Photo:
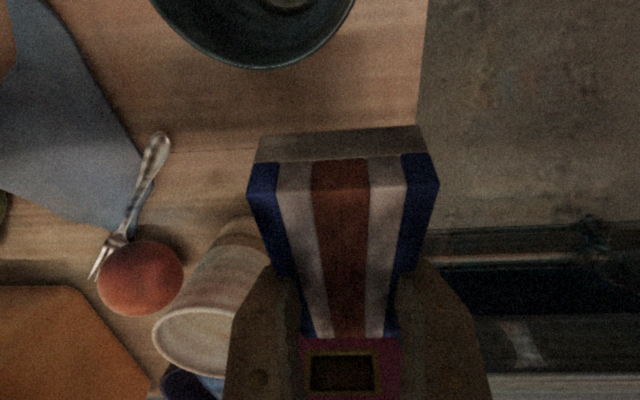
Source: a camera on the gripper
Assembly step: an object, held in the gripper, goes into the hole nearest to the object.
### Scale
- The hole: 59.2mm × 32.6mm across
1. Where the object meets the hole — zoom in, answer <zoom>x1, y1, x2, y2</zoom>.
<zoom>180, 50, 530, 400</zoom>
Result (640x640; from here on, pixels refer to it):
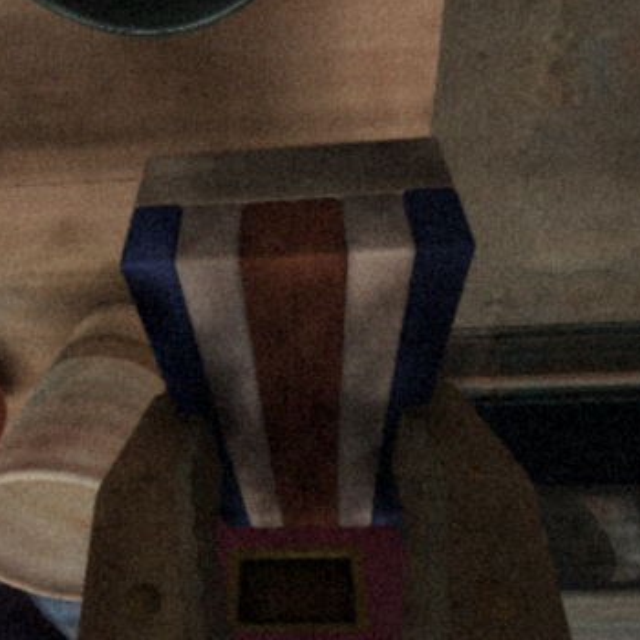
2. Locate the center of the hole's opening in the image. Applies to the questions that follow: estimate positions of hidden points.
(295, 586)
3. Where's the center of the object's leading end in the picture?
(308, 481)
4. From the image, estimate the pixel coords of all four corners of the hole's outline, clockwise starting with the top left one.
(239, 553), (350, 551), (357, 623), (237, 623)
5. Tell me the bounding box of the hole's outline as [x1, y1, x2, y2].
[237, 551, 357, 623]
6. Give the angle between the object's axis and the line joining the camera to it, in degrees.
22
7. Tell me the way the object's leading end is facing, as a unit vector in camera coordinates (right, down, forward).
[0.09, 0.68, 0.73]
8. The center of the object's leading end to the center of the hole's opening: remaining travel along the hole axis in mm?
Unclear from nearly end-on: roughly 111 to 144 mm. A side view would help.
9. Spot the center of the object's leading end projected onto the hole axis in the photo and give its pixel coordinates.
(277, 486)
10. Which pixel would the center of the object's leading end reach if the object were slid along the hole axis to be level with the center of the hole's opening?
(316, 583)
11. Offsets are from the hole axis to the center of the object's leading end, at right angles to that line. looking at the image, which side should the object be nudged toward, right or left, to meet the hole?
left
